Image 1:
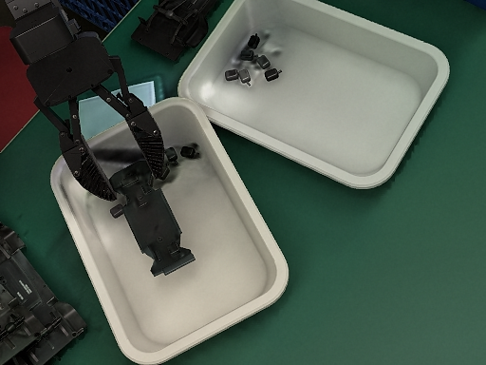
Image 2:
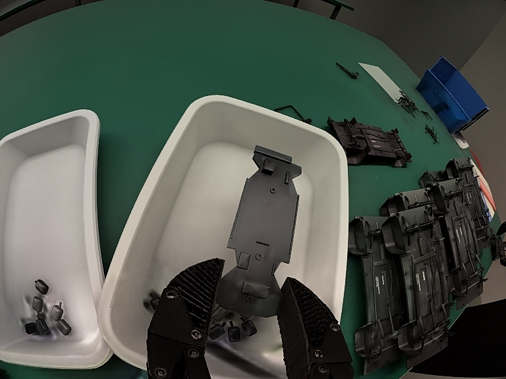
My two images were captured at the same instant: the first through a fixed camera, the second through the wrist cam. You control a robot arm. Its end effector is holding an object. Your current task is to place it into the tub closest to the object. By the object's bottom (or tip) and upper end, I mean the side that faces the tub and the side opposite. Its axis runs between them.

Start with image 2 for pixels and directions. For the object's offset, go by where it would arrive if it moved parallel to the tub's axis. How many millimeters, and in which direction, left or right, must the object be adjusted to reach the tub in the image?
7.9 mm, left
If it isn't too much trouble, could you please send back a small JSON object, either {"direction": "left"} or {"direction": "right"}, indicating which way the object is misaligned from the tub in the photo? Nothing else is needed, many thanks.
{"direction": "right"}
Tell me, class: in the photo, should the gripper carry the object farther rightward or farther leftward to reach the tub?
It should carry it farther leftward.
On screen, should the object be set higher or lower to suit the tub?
higher
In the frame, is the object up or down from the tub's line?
It's down from the line in the frame.
